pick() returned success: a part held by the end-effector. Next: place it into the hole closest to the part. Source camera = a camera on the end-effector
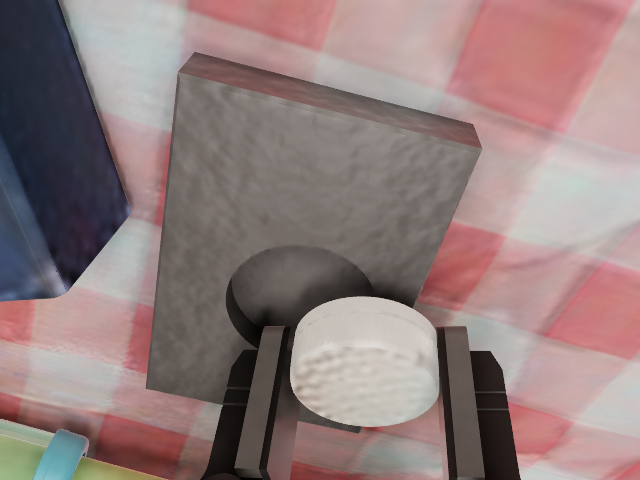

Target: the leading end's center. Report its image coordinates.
[366, 343]

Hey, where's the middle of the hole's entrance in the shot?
[301, 307]

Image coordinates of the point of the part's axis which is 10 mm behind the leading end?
[364, 377]

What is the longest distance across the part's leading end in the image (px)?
144 px

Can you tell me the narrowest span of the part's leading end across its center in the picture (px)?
87 px

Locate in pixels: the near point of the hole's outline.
[303, 244]

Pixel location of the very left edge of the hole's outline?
[225, 301]

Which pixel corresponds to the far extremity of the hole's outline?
[299, 362]

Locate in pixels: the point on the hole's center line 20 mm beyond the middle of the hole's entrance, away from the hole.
[293, 362]

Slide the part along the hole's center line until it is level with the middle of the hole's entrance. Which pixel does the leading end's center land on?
[366, 316]

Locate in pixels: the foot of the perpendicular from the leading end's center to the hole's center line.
[297, 334]

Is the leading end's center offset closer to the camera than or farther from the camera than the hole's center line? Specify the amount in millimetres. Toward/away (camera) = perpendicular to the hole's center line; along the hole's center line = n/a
farther, 1.2 mm

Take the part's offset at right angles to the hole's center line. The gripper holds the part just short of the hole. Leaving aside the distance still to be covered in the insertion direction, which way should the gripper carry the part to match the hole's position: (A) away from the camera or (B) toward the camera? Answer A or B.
B

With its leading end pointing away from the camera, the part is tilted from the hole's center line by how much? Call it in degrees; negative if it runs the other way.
-9.8

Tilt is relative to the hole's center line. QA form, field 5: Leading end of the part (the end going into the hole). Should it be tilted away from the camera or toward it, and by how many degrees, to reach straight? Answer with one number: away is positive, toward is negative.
9.8°
